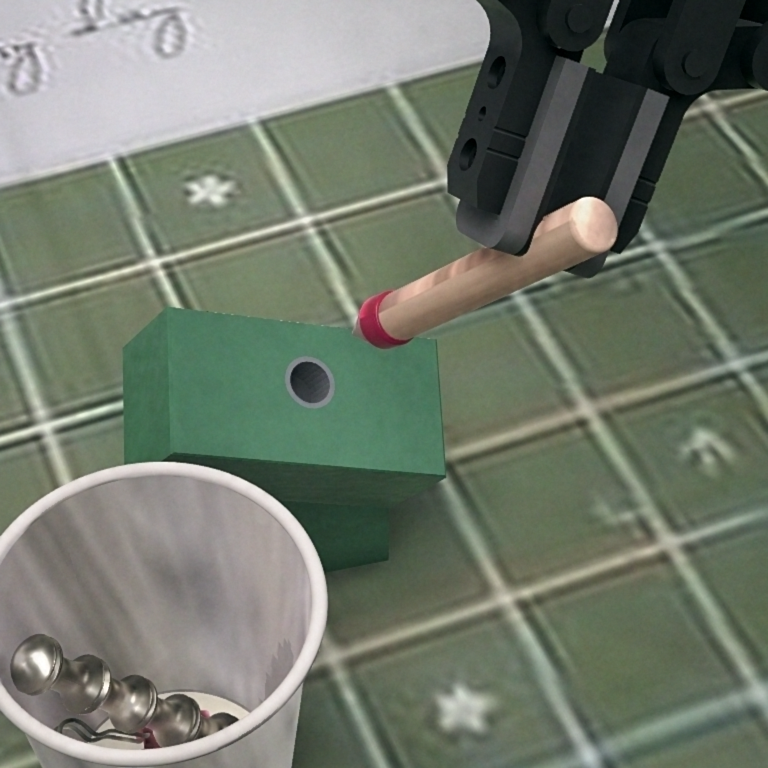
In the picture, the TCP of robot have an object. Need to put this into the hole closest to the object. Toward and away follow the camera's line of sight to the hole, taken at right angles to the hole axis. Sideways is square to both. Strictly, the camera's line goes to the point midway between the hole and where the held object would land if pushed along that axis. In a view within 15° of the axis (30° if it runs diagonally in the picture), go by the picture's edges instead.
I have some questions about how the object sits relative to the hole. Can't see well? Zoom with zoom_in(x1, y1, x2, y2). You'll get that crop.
zoom_in(260, 230, 520, 490)
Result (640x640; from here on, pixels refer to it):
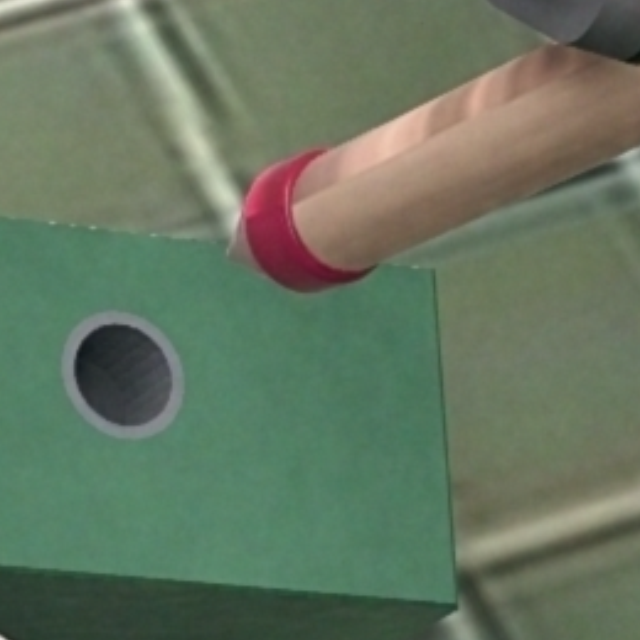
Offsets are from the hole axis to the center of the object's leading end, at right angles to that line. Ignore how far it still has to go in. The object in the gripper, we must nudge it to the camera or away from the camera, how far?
Away from the camera, 1 mm.
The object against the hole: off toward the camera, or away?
toward the camera
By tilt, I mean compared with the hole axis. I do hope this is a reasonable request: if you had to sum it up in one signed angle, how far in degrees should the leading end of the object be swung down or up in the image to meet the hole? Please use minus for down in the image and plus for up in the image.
-6°
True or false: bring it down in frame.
True
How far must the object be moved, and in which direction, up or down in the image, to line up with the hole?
3 mm down
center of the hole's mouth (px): (123, 374)
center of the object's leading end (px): (231, 256)
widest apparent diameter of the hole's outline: 109 px
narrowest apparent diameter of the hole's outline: 92 px
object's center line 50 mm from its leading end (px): (526, 123)
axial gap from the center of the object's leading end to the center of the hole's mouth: 29 mm
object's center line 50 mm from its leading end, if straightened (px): (504, 55)
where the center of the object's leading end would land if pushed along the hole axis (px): (94, 355)
